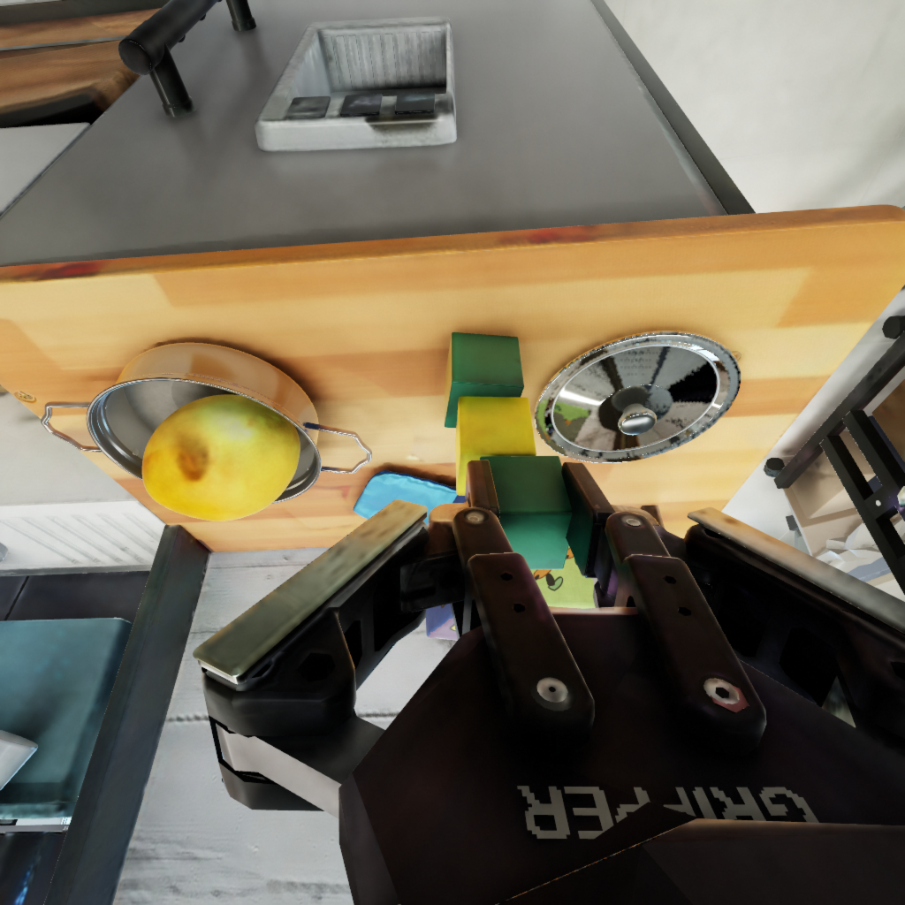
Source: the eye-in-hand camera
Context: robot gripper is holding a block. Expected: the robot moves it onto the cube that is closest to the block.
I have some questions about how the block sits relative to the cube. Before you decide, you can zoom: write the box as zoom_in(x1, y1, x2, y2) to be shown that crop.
zoom_in(370, 370, 600, 600)
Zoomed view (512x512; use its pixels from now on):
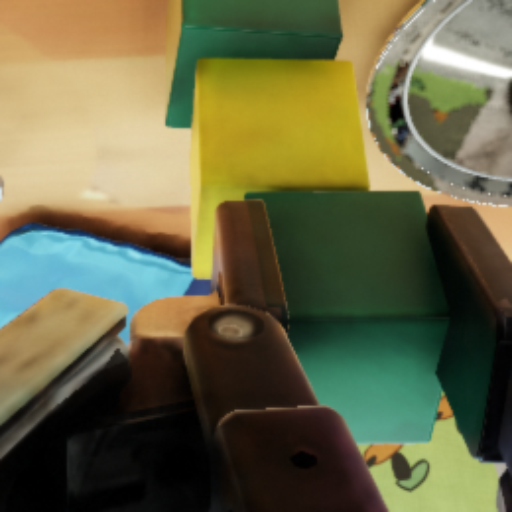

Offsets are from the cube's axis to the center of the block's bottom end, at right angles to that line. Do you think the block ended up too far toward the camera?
Yes

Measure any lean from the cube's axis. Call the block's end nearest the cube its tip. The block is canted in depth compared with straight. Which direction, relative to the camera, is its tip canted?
Away from the camera

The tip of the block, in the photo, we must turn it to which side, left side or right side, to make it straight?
right

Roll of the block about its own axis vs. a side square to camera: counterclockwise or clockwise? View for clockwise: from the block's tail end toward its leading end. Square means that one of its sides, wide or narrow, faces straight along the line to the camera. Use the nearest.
clockwise

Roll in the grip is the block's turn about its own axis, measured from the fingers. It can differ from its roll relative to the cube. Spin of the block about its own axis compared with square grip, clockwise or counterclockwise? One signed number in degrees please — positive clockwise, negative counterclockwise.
-2

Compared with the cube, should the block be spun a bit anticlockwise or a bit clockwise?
clockwise

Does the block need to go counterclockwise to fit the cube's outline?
No
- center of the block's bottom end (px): (324, 255)
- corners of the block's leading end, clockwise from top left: (243, 189), (421, 188), (397, 314), (236, 315)
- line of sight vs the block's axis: 43°
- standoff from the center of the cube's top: 6.3 mm
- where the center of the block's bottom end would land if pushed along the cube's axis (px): (321, 224)
